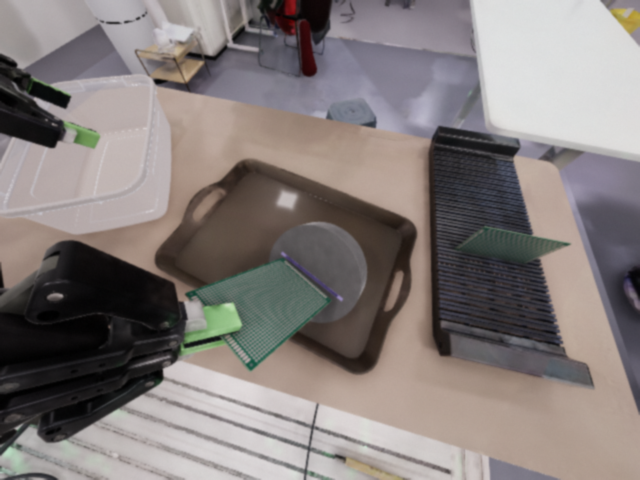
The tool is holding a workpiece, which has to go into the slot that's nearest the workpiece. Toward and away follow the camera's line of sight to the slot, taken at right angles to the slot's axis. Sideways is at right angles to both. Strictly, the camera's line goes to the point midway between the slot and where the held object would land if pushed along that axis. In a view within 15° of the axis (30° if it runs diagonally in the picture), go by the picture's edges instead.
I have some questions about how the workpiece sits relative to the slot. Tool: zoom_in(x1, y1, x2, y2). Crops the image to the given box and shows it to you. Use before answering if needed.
zoom_in(190, 190, 350, 350)
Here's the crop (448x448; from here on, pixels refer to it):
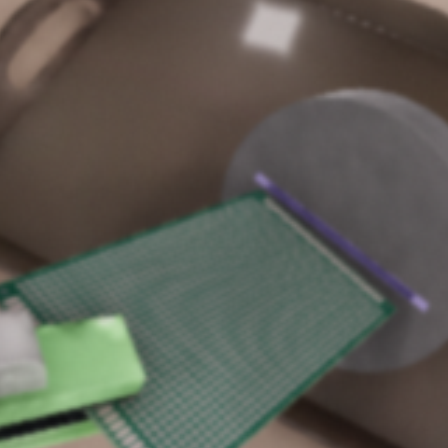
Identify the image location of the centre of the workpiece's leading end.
(324, 247)
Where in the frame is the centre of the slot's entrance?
(338, 239)
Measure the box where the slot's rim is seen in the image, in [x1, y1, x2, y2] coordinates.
[266, 182, 415, 300]
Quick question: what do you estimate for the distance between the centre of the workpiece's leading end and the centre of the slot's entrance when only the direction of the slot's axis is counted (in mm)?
12.1 mm
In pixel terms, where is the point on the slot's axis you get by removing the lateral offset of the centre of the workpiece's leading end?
(326, 248)
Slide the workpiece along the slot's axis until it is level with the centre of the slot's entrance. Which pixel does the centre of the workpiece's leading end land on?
(336, 238)
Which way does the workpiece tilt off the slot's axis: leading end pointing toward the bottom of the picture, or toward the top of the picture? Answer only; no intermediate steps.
Down
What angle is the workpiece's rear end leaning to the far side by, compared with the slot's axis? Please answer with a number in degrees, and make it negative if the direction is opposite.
5
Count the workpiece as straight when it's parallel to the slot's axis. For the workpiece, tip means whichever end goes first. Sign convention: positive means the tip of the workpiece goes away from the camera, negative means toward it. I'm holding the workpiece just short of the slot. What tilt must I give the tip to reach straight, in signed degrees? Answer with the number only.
5
